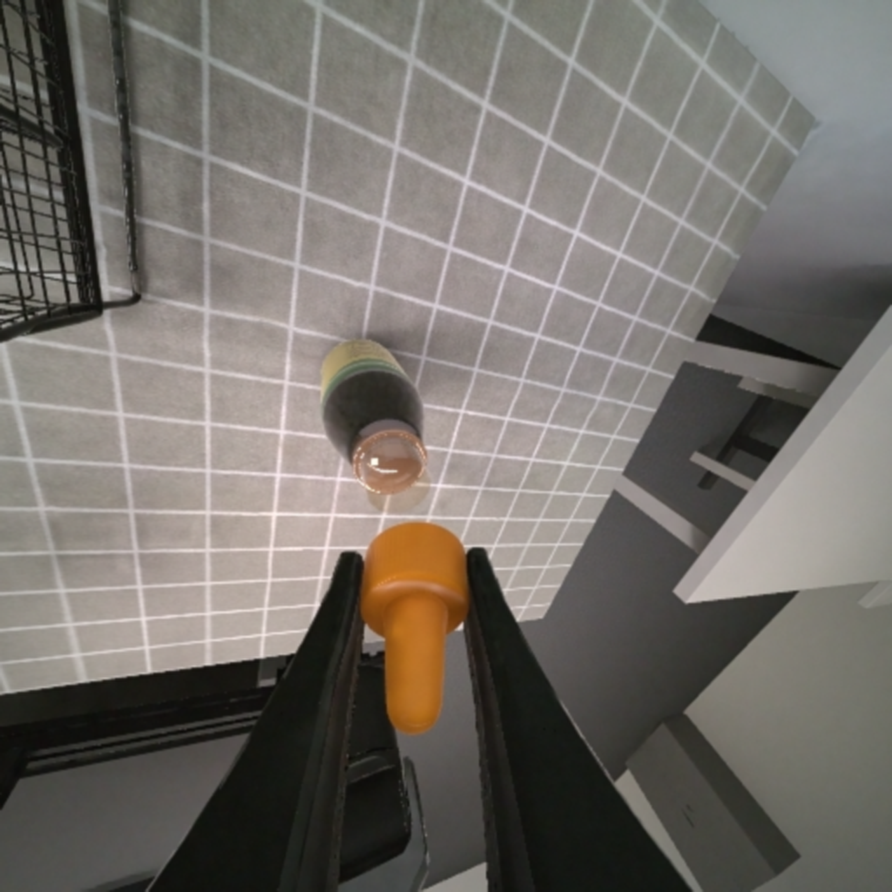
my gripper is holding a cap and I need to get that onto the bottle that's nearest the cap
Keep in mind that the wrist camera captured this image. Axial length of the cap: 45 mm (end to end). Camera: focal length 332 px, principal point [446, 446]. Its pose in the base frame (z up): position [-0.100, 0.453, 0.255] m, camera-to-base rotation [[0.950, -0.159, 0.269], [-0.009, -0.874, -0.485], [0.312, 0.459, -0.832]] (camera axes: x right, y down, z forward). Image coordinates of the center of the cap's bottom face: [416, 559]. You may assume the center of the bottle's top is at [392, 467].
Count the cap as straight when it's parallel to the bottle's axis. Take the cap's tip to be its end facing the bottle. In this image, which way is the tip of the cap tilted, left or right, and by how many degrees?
Right, 14 degrees
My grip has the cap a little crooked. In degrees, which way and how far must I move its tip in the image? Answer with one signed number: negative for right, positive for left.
14°
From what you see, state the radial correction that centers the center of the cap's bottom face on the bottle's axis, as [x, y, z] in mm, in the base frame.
[1.0, 7.7, 0.0]
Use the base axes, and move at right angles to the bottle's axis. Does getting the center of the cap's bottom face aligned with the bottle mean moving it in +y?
yes
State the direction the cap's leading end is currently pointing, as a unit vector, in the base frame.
[0.24, -0.02, -0.97]
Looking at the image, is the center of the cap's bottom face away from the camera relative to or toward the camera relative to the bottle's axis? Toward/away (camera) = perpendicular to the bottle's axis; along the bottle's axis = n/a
away
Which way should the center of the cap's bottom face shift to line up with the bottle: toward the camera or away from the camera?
toward
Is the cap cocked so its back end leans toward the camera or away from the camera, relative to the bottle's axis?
toward
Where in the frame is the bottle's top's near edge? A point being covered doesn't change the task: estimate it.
[383, 440]
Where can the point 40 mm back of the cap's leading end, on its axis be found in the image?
[414, 704]
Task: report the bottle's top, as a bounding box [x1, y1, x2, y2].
[360, 439, 422, 493]
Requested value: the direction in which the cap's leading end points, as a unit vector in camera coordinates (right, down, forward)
[-0.07, -0.47, 0.88]
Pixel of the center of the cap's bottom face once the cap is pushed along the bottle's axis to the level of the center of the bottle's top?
[391, 482]
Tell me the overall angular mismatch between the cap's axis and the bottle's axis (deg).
14°
